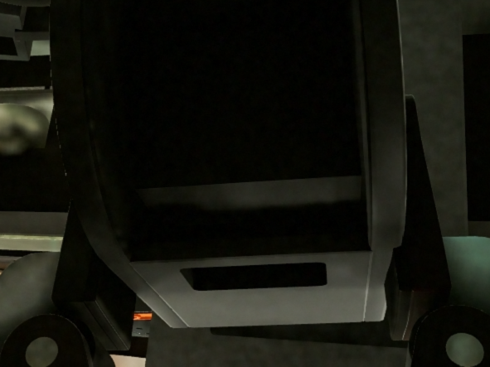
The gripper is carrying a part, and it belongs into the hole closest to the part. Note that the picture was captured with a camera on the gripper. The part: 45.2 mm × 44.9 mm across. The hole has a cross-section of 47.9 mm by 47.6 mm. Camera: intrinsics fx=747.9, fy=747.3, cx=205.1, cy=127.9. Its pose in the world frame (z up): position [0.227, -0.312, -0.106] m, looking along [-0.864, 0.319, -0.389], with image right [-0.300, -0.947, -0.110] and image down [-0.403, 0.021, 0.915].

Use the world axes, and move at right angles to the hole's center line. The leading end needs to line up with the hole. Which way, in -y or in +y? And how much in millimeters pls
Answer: -y, 6 mm
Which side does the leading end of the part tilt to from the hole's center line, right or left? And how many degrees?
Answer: Left, 7°
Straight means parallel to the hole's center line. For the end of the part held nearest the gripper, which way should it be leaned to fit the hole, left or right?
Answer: left
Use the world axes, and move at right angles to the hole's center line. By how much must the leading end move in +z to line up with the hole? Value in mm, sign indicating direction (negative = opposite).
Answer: -2
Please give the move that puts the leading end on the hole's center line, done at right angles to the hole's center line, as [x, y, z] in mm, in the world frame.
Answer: [-0.1, -6.0, -1.8]
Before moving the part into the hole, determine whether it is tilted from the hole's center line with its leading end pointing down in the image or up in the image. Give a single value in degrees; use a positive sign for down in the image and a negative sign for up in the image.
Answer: 1
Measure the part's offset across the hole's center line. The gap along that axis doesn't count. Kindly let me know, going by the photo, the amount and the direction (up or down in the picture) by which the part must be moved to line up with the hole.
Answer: Up, 1 mm
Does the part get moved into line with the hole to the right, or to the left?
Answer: right
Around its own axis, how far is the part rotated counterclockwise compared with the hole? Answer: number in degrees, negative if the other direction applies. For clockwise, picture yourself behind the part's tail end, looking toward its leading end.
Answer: 7
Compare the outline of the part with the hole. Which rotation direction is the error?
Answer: Counterclockwise
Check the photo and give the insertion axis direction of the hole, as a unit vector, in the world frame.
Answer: [-1.00, 0.02, 0.00]
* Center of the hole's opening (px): [312, 241]
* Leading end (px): [270, 222]
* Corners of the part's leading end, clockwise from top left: [173, 137], [364, 123], [384, 322], [170, 329]
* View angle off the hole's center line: 18°
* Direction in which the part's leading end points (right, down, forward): [0.16, 0.43, 0.89]
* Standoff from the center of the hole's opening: 21 mm
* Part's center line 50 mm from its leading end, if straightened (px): [208, 132]
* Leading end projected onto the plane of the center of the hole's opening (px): [287, 247]
